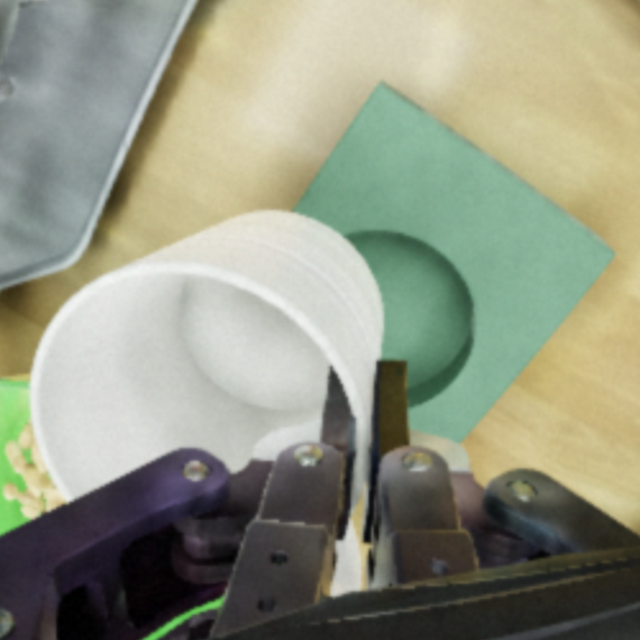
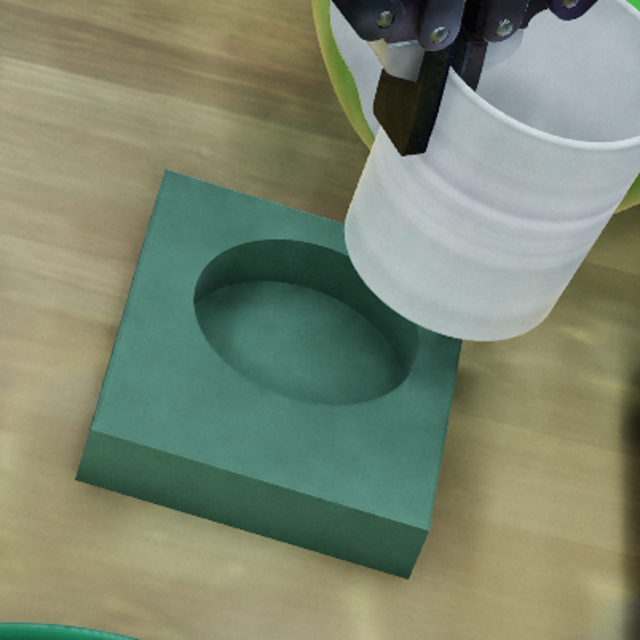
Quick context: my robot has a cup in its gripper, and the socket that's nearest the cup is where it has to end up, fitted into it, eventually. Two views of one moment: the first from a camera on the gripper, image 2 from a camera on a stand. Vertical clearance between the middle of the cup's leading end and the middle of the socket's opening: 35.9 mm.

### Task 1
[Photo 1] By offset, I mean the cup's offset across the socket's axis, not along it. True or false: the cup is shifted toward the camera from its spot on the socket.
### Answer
True
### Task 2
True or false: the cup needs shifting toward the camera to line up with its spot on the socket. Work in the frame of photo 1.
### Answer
False
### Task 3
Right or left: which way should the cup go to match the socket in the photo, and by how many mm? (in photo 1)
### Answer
Right, 32 mm
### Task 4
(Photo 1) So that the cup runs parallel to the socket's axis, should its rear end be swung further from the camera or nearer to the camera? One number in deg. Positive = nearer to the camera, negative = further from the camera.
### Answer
-2
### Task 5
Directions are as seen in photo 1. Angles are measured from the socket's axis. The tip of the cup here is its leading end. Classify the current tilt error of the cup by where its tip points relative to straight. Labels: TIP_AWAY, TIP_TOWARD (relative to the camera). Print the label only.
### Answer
TIP_AWAY
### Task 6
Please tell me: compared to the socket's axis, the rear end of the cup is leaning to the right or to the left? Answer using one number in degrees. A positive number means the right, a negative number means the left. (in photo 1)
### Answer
-3
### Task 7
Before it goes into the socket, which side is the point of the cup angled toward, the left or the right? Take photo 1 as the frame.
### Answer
It's angled toward the right.
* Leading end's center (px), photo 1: (276, 315)
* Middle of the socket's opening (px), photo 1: (377, 325)
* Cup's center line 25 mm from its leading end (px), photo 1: (256, 343)
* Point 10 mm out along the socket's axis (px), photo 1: (375, 336)
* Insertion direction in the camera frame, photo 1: [0.13, -0.33, 0.93]
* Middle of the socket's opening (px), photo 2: (307, 320)
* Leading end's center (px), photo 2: (449, 259)
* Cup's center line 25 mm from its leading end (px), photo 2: (479, 199)
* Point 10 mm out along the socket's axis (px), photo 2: (316, 296)
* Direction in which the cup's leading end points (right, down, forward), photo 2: [-0.31, 0.65, 0.69]
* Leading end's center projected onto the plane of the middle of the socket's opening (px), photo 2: (414, 347)
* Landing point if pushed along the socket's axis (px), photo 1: (295, 278)
